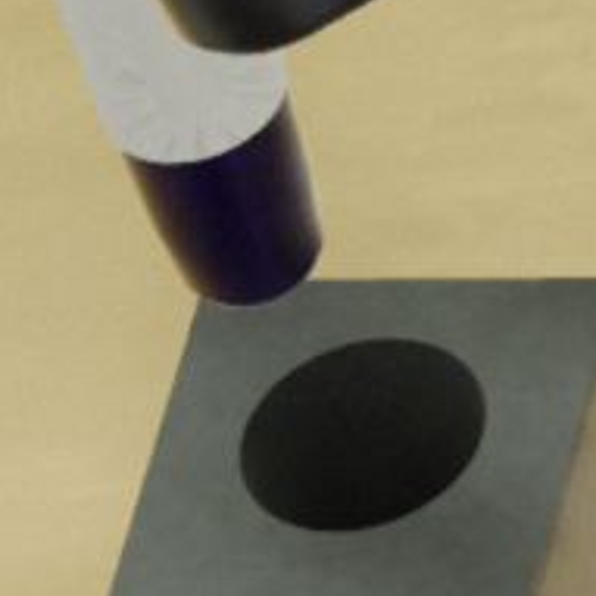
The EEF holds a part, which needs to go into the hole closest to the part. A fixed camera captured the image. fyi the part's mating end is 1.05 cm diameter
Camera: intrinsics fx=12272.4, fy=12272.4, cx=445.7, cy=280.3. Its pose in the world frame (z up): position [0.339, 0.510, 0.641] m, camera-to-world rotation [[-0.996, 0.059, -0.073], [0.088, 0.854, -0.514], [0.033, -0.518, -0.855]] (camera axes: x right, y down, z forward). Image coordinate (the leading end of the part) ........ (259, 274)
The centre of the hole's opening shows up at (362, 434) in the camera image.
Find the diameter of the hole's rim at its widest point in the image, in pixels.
255 px

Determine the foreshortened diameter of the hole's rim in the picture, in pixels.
181 px

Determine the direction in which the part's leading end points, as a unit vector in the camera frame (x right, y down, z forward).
[0.23, 0.68, 0.70]

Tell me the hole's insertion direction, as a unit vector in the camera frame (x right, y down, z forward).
[0.25, 0.67, 0.70]

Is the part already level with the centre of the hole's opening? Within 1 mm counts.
No

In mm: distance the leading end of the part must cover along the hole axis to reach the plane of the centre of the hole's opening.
12 mm

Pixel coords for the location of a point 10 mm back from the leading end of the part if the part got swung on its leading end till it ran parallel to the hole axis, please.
(212, 150)

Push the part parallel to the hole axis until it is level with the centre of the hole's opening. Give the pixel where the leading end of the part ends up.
(317, 422)

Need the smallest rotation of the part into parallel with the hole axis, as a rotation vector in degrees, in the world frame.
[-1, 1, 0]

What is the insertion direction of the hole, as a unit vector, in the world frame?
[-0.26, 0.23, -0.94]

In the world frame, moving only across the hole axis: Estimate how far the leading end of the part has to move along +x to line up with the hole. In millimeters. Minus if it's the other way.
-2

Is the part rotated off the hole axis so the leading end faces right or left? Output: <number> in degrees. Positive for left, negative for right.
1

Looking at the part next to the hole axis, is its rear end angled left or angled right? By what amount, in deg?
Right, 1 deg

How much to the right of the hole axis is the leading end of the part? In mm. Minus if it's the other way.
-2

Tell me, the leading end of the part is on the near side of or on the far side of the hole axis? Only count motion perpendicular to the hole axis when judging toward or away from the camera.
Far side

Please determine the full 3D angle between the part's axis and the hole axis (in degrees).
1 deg
